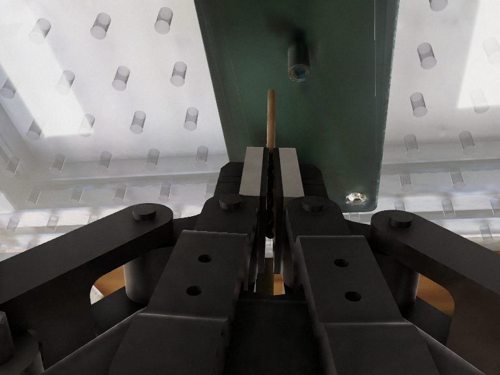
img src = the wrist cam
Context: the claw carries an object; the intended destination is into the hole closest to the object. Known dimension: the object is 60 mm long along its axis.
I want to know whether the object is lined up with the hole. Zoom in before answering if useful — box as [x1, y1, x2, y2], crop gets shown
[180, 40, 320, 180]
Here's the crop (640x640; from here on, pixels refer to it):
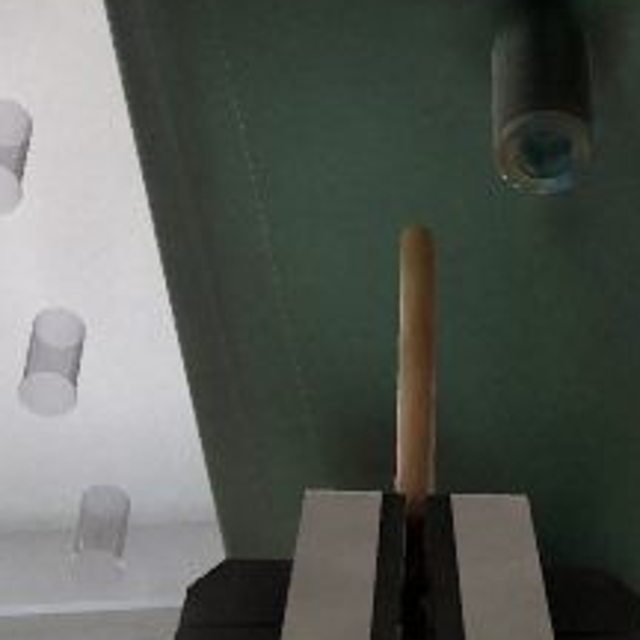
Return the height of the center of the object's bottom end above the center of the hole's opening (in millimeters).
11.9 mm
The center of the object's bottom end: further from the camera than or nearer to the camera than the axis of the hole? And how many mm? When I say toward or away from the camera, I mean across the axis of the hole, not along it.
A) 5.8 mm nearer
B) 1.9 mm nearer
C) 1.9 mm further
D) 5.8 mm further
B
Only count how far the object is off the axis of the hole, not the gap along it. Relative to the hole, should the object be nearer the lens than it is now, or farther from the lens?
Farther
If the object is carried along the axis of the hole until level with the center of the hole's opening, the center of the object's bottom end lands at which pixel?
(420, 137)
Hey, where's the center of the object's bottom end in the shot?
(418, 235)
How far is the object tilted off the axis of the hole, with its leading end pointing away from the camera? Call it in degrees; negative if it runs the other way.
-1
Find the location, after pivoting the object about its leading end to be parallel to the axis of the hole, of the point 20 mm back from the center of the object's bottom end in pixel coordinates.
(413, 421)
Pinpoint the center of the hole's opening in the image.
(545, 155)
